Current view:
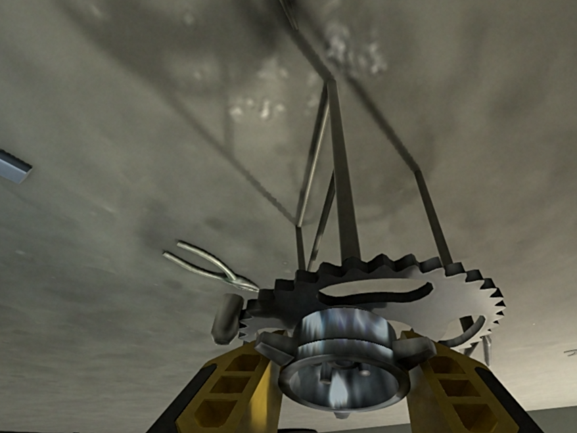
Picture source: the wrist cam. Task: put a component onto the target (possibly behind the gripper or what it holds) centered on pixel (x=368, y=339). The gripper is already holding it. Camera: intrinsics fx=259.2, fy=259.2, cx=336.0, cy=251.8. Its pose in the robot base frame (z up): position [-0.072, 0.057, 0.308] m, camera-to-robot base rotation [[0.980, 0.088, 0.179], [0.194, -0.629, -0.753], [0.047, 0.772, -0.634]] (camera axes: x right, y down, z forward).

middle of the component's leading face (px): (344, 330)
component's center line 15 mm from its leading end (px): (344, 357)
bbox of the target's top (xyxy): [238, 266, 504, 373]
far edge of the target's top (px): (368, 372)
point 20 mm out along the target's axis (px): (372, 373)
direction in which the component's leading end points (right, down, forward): [0.04, -0.64, 0.77]
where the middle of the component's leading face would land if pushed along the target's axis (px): (343, 317)

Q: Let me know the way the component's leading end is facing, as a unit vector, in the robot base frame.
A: [0.12, -0.17, -0.98]

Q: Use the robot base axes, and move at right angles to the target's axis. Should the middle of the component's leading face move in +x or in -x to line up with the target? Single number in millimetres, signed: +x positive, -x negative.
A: 23

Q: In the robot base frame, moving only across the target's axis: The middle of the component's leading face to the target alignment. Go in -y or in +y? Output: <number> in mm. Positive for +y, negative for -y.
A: -29

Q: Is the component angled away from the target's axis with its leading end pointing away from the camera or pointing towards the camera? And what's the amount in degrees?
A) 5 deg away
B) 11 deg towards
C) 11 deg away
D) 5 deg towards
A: C

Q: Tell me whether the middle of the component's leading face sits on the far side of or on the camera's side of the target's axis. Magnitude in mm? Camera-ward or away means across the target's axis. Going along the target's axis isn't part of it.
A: 35 mm to the camera's side
